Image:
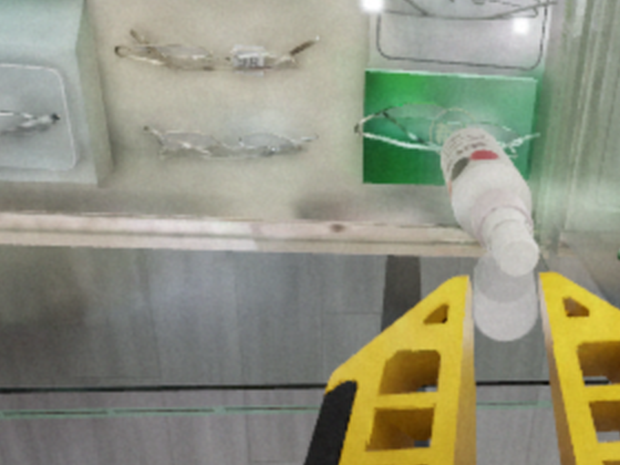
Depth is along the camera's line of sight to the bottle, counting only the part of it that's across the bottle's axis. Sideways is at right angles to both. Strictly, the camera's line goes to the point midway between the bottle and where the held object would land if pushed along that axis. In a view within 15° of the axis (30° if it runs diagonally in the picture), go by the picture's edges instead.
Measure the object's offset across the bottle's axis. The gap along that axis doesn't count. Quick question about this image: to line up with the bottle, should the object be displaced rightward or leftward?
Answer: It should be displaced rightward.
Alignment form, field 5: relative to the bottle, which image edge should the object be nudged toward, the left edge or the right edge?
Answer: Right edge
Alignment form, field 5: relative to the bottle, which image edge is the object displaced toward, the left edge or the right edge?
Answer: Left edge
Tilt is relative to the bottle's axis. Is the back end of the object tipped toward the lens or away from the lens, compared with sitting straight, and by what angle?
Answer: Toward the lens, 10°
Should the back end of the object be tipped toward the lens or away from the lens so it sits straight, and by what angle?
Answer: Away from the lens, 10°
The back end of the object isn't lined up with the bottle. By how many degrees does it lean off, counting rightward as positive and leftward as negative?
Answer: -6°
